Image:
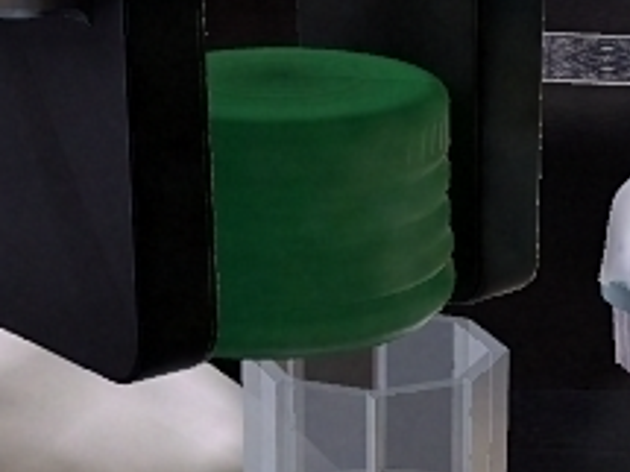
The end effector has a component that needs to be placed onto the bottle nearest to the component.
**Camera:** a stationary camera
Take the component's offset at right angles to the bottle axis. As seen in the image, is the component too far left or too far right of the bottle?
Too far left
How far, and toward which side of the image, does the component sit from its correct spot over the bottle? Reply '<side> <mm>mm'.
left 6.9mm
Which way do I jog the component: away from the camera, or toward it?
away
